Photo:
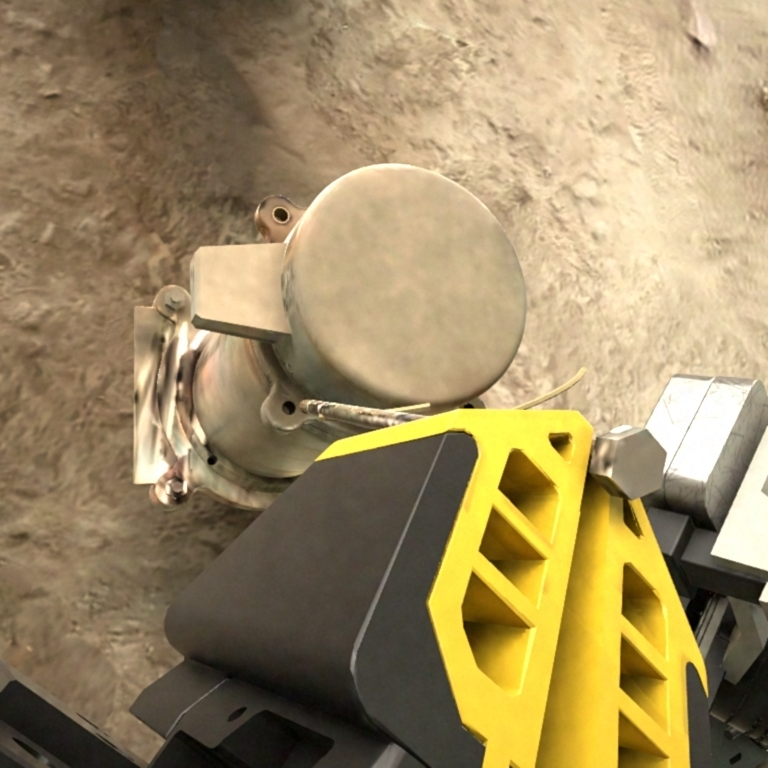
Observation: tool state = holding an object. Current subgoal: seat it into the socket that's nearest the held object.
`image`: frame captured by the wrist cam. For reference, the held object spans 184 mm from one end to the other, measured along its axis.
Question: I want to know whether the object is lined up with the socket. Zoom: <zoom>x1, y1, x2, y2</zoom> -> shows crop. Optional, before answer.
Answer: <zoom>270, 350, 370, 450</zoom>
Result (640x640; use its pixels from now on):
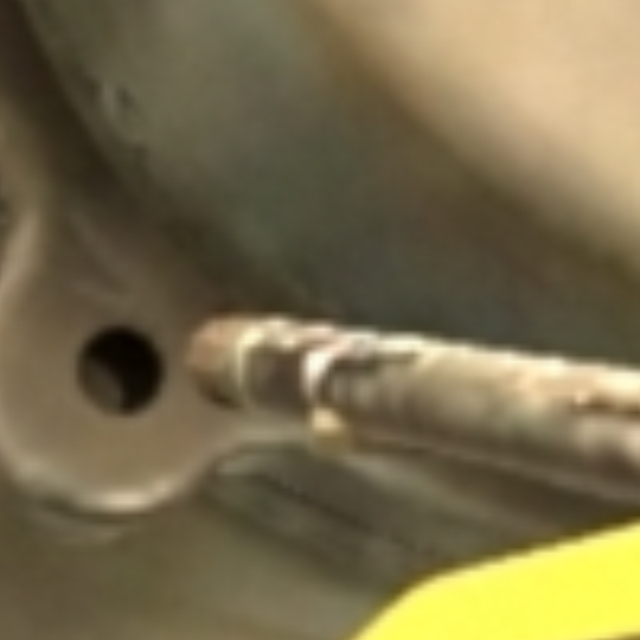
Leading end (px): (228, 361)
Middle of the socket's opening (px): (120, 371)
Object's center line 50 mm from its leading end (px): (499, 406)
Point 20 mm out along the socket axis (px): (210, 309)
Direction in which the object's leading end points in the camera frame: [-0.36, -0.02, 0.93]
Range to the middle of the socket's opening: 30.9 cm
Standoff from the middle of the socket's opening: 27.0 mm
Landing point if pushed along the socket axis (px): (105, 441)
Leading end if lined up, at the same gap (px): (244, 286)
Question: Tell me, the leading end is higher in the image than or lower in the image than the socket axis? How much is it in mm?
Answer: Lower, 4.6 mm
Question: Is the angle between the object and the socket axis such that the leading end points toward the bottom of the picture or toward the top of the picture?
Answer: Up
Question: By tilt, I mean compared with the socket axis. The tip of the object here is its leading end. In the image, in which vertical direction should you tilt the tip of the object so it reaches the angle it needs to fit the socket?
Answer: Down
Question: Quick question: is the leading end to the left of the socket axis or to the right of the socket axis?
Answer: Left
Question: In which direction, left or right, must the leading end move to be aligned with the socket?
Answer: Right
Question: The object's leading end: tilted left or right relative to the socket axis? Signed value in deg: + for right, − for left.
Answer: 0.7
